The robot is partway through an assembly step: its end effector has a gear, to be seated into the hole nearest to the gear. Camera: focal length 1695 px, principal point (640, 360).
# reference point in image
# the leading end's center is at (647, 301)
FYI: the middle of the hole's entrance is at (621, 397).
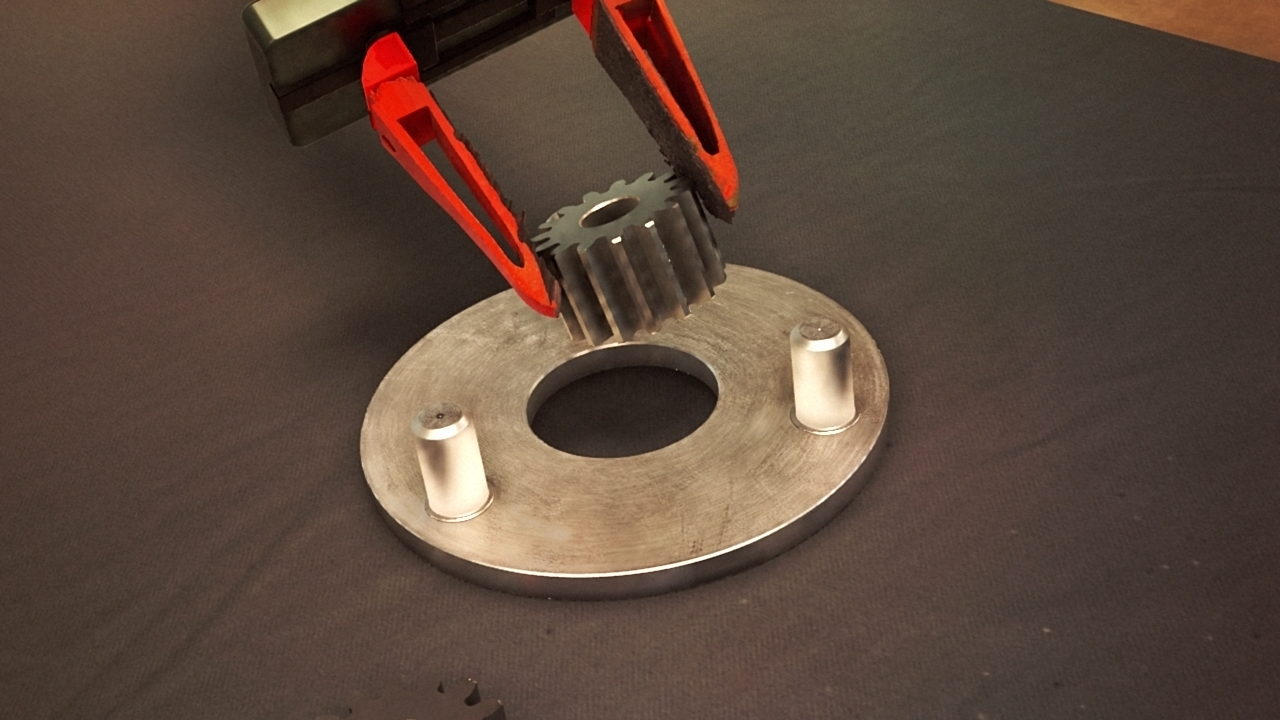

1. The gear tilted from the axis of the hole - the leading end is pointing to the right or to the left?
right
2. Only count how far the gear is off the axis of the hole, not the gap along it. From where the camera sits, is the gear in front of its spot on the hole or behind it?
in front
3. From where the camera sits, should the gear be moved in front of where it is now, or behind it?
behind
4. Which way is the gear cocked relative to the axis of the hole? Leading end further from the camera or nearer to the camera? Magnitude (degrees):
10 deg nearer
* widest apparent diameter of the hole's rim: 195 px
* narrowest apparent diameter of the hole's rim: 112 px
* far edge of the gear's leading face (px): (645, 270)
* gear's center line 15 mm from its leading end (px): (625, 249)
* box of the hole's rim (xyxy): [526, 342, 718, 457]
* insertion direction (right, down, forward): [0.12, 0.82, 0.56]
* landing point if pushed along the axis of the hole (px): (661, 400)
